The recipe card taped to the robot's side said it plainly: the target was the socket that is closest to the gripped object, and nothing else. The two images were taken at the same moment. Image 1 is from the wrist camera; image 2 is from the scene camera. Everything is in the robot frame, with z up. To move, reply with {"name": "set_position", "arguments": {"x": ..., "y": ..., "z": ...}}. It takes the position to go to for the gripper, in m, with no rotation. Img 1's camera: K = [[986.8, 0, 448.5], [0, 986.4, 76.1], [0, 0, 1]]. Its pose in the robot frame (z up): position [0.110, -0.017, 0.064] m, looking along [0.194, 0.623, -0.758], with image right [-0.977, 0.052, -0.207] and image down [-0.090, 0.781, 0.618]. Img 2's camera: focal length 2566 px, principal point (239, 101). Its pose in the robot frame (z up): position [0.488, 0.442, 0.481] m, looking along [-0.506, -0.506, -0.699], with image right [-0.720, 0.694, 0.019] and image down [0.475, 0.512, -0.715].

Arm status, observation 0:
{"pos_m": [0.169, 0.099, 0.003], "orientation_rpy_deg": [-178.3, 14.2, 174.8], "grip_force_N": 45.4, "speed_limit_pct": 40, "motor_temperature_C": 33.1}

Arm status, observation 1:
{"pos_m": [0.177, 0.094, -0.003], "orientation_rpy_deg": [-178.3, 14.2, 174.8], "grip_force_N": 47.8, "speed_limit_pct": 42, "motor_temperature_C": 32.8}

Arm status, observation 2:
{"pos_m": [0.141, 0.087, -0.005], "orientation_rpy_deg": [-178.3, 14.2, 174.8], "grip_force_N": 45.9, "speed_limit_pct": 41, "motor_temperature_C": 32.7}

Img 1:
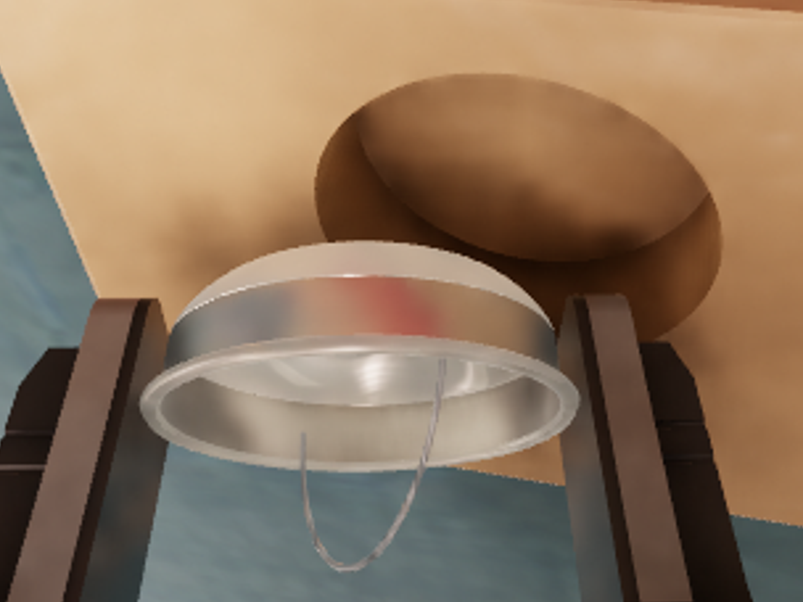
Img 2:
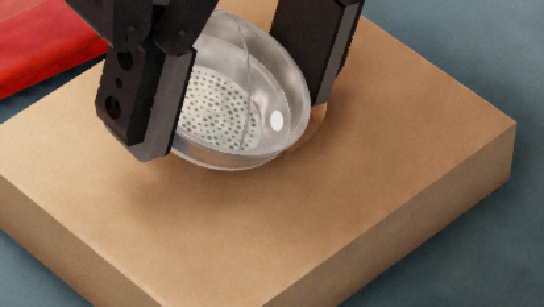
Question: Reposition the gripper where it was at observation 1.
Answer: {"name": "set_position", "arguments": {"x": 0.177, "y": 0.094, "z": -0.003}}
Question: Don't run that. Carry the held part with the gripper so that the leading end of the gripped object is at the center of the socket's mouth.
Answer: {"name": "set_position", "arguments": {"x": 0.124, "y": 0.082, "z": -0.014}}
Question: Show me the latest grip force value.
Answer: 45.9 N
